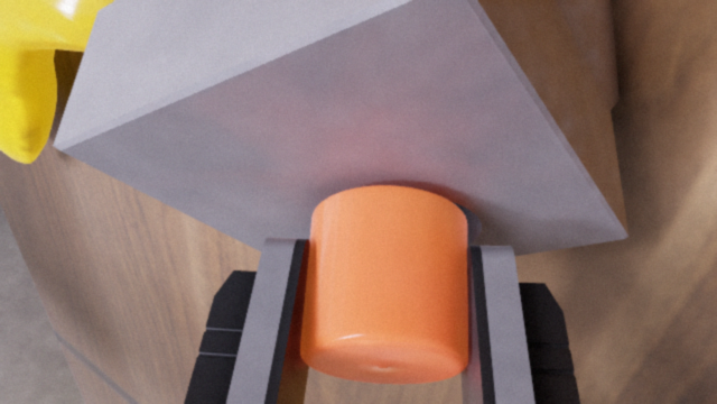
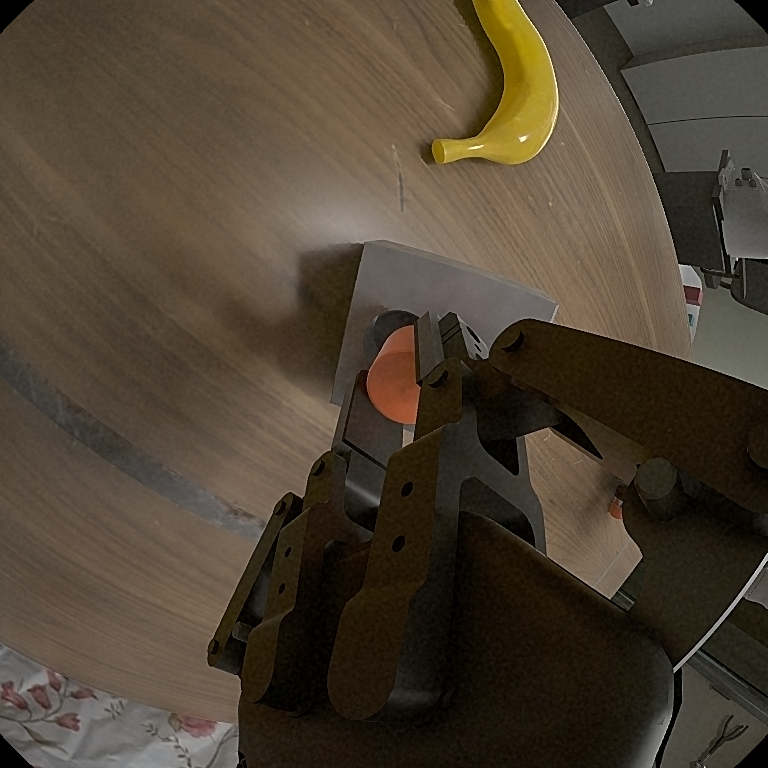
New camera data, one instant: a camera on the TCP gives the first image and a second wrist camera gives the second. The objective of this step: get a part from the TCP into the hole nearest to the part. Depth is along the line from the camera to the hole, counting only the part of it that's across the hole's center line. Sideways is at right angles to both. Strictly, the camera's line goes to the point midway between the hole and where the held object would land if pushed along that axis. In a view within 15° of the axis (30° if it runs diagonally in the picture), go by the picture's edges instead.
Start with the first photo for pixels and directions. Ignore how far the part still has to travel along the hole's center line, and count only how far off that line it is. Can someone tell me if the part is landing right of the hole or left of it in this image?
It's landing left of it.

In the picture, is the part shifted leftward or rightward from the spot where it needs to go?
It's shifted leftward.

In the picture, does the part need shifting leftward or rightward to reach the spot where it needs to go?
It needs shifting rightward.

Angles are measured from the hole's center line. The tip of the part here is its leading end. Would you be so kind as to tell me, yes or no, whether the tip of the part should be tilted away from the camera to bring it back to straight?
No

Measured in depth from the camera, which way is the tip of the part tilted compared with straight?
Away from the camera

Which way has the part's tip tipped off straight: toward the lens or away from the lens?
Away from the lens, by 3°.

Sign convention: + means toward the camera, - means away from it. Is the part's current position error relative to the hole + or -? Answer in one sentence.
The error is +.

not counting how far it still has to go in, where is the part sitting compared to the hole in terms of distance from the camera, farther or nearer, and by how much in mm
nearer, 8.0 mm
